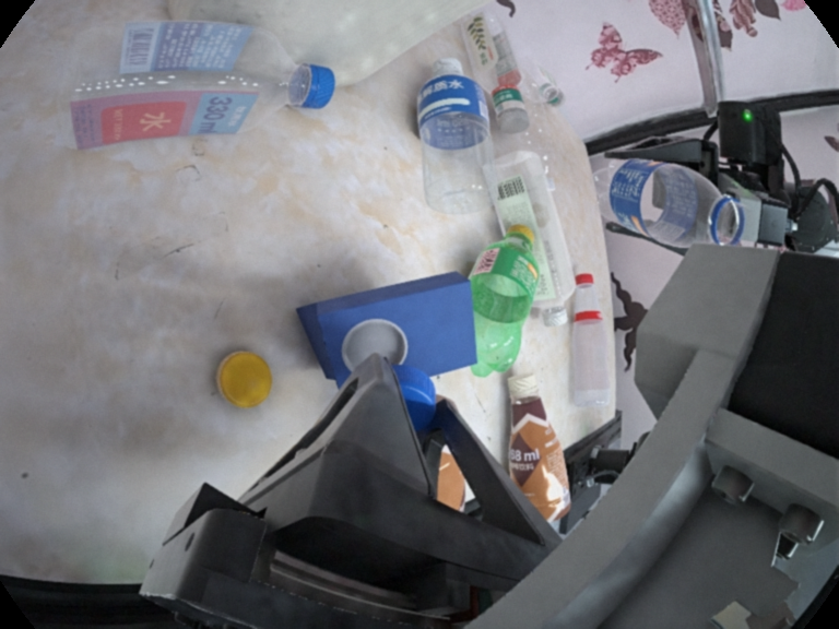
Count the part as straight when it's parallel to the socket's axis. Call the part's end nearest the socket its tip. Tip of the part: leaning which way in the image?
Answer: Right
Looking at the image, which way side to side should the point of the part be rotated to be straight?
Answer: Left
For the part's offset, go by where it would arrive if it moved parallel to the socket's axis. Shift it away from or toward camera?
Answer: Toward
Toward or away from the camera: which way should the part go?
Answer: Toward the camera
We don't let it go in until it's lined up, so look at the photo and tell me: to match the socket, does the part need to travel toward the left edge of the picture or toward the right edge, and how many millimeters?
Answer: Toward the left edge, 4 mm
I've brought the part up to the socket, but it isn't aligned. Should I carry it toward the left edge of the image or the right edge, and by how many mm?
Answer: The left edge, 4 mm
